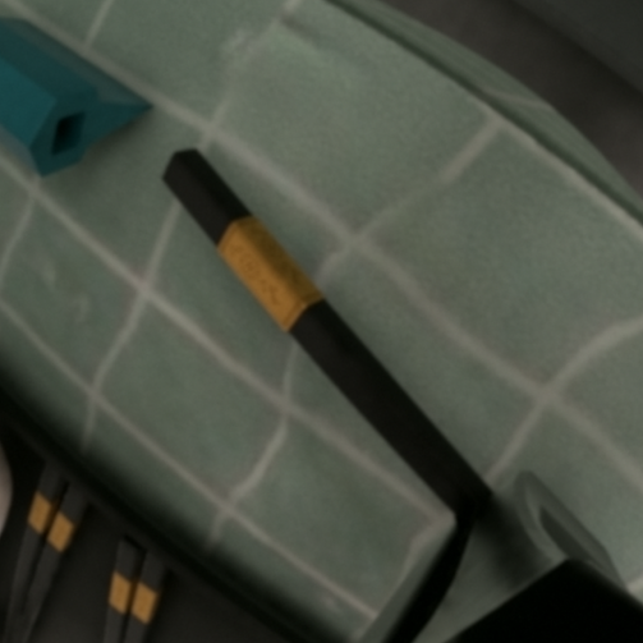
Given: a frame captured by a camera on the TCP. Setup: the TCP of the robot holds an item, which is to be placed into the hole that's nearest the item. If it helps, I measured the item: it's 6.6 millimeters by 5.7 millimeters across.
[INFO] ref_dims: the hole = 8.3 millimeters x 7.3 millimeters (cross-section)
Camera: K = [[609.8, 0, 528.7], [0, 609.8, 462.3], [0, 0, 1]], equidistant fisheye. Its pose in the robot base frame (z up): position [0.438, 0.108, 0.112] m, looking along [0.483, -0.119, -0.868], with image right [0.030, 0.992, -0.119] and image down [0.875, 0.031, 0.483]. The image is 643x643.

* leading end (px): (177, 161)
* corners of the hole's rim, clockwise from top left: (57, 119), (87, 109), (78, 146), (50, 157)
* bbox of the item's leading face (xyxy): [157, 144, 197, 178]
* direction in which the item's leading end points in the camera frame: [-0.65, -0.74, -0.18]
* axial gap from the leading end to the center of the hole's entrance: 29.1 mm
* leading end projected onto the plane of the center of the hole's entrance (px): (78, 90)
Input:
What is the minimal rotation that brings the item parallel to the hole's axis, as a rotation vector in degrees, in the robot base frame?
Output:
[-5, 5, 9]
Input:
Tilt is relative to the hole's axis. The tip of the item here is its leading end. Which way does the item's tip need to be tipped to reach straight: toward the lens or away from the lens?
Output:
Toward the lens, by 2°.
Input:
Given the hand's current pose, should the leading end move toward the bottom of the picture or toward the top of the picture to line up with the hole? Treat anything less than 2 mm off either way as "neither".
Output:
down
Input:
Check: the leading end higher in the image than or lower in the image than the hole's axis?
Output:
higher
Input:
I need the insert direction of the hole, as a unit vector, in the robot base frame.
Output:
[-0.64, -0.77, 0.00]
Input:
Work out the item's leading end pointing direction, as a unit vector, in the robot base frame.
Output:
[-0.75, -0.65, -0.12]
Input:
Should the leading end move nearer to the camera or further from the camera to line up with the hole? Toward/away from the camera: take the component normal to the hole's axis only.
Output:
further
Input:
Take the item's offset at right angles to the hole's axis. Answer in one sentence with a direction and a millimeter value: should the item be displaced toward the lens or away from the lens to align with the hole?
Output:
It should be displaced 5.4 mm away from the lens.
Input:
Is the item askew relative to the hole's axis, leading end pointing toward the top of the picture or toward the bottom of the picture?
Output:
up
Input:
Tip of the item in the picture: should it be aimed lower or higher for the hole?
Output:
lower
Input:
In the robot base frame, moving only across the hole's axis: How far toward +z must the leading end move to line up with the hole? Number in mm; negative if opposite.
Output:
-1.6
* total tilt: 12°
